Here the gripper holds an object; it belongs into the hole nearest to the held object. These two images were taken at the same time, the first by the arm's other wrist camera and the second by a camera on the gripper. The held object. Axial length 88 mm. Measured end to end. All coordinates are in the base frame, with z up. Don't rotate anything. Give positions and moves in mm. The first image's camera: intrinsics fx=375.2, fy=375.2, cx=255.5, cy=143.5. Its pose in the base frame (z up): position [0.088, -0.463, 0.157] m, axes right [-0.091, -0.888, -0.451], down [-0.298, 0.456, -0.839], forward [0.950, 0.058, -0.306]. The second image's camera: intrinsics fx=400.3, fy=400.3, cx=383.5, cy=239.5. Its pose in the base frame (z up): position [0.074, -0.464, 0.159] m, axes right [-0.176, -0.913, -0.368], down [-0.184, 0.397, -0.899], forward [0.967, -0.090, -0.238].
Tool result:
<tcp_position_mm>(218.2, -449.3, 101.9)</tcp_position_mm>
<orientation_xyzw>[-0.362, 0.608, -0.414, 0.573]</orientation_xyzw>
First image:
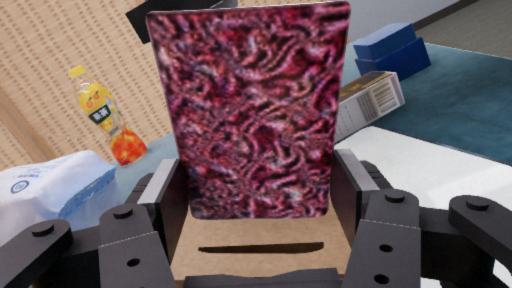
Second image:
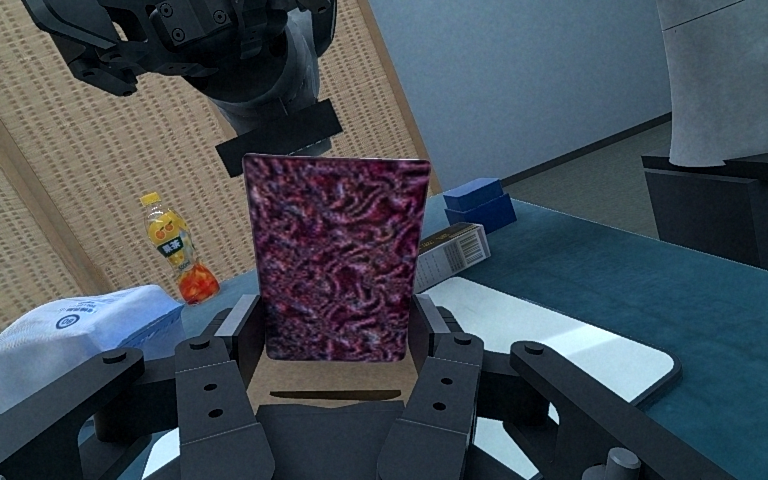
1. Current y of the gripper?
-449.3 mm

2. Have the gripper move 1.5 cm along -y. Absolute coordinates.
(218.2, -464.3, 101.9)

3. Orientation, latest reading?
[-0.362, 0.608, -0.414, 0.573]
